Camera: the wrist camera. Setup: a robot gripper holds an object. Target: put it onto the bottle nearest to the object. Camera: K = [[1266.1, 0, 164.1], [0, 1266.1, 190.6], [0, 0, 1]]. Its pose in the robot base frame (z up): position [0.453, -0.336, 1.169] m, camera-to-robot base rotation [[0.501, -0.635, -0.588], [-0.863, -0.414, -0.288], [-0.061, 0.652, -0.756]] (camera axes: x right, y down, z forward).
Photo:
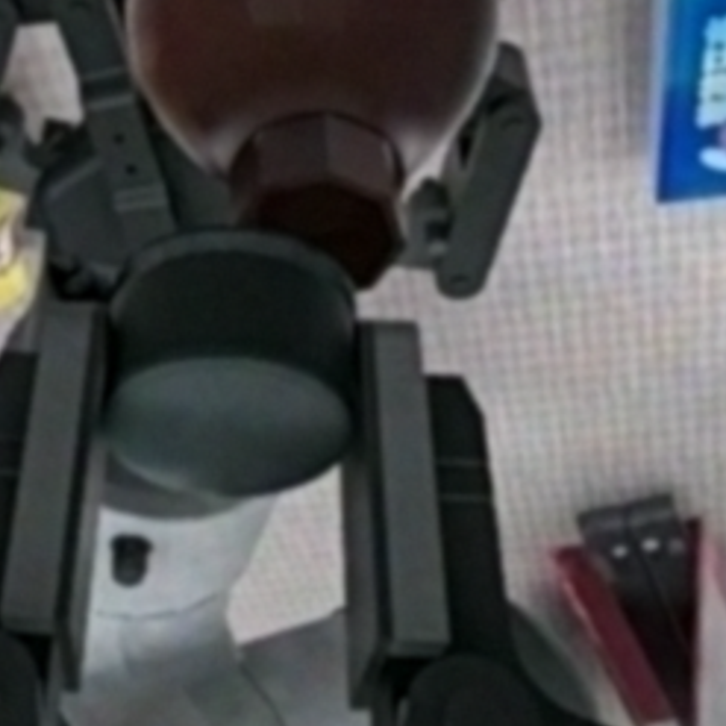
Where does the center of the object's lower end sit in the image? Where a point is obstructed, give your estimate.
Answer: [231, 308]
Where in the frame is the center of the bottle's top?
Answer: [317, 240]
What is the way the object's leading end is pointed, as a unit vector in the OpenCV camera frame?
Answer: [0.07, -0.72, 0.69]
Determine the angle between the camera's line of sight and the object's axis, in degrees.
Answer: 51°
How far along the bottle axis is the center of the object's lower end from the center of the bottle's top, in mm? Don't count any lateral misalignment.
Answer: 19.2 mm
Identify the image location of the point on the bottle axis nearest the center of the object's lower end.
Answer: [322, 347]
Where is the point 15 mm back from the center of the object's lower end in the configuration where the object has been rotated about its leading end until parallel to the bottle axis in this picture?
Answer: [228, 406]
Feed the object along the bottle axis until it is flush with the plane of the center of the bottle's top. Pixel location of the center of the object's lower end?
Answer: [234, 202]
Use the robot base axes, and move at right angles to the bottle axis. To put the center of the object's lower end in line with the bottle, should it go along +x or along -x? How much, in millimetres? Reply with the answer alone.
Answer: +x, 0.5 mm
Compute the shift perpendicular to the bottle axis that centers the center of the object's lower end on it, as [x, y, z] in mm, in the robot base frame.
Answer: [0.5, -12.9, 0.0]
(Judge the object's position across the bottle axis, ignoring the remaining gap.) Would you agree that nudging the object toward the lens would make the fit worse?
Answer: Yes
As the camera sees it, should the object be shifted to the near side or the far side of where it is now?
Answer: the far side
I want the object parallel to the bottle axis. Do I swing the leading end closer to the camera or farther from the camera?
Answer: Farther
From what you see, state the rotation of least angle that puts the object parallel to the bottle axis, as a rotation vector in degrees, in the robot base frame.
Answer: [-2, 5, 0]
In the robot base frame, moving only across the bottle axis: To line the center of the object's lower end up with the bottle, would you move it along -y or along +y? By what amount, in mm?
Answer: -y, 12.9 mm
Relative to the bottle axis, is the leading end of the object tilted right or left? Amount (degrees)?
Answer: Right, 1°
